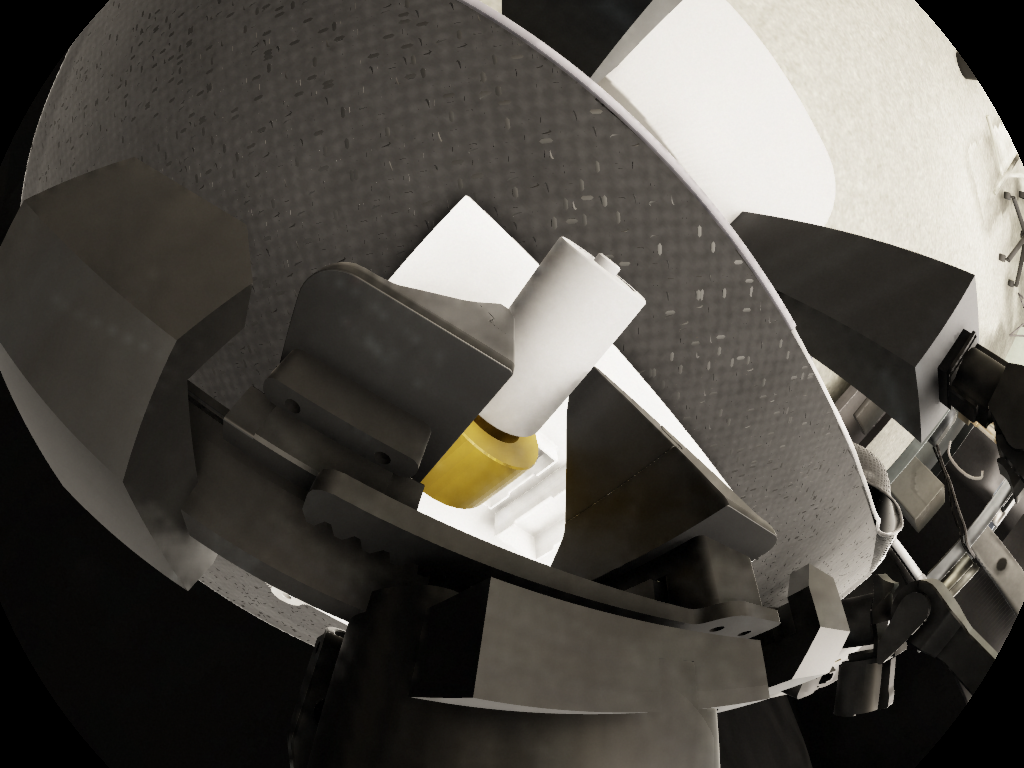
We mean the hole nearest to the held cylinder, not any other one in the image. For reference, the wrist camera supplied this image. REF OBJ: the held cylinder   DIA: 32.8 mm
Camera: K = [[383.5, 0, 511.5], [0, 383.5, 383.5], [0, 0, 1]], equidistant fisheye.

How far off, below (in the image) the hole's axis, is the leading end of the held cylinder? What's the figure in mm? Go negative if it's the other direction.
+2.9
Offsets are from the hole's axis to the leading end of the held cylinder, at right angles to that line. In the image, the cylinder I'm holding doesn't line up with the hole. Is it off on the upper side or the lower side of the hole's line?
lower
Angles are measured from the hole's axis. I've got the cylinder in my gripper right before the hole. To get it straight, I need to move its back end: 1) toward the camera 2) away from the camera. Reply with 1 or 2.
2
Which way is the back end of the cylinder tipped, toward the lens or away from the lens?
Toward the lens
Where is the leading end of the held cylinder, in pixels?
(499, 403)
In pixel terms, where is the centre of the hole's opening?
(486, 403)
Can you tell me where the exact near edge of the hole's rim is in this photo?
(470, 417)
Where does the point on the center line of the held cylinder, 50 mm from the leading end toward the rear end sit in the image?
(588, 288)
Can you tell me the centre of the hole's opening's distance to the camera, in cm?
13.6 cm
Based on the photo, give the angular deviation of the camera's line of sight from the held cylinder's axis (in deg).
61.9°
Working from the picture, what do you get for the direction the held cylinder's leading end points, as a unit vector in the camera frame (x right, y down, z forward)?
[-0.55, 0.72, 0.42]
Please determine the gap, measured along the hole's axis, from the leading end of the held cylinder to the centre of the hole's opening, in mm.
4.0 mm
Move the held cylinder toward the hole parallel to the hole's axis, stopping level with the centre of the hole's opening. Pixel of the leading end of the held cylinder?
(492, 410)
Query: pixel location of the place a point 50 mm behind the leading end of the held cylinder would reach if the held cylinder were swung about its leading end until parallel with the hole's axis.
(609, 306)
